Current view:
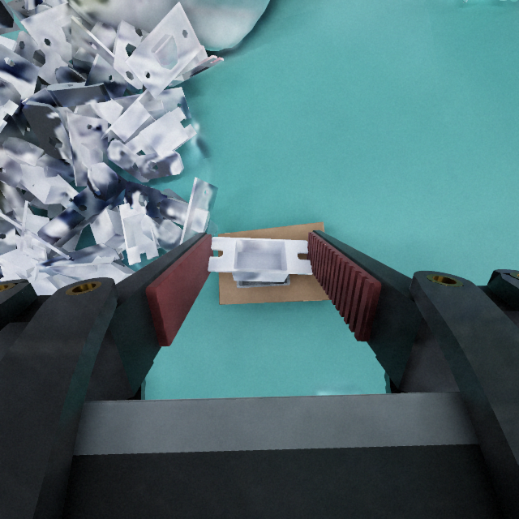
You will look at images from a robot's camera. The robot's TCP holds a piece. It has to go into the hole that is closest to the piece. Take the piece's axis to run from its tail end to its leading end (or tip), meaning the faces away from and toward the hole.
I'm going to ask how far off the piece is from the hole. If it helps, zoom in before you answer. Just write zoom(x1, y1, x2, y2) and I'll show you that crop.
zoom(210, 210, 310, 310)
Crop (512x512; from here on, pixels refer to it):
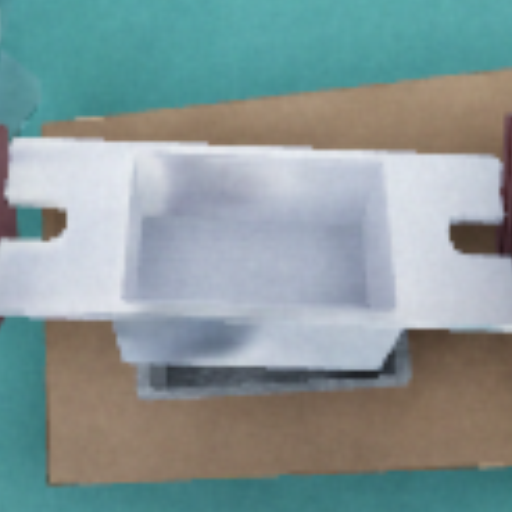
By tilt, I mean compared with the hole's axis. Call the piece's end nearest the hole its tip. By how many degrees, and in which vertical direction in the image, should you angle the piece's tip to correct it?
24° up
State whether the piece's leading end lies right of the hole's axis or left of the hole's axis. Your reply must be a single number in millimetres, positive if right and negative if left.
0.0
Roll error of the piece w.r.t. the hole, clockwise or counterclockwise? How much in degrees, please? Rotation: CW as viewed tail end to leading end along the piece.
Clockwise, 1°
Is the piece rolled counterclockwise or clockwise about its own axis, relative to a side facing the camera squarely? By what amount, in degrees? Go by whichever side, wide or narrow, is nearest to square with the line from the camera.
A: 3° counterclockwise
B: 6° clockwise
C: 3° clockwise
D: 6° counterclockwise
D
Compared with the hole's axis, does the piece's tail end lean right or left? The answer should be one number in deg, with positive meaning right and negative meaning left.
+14
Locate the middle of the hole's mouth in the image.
(265,293)
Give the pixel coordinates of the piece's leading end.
(252,290)
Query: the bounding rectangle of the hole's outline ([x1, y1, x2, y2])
[143, 194, 396, 390]
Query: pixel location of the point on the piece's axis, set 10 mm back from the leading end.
(257,248)
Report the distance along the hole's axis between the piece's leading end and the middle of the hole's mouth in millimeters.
Unclear when looking along the axis: about 0 to 13 mm. A look from the side would settle it.
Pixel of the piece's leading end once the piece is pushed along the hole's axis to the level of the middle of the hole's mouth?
(265,297)
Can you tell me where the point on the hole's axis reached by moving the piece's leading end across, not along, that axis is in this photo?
(252,285)
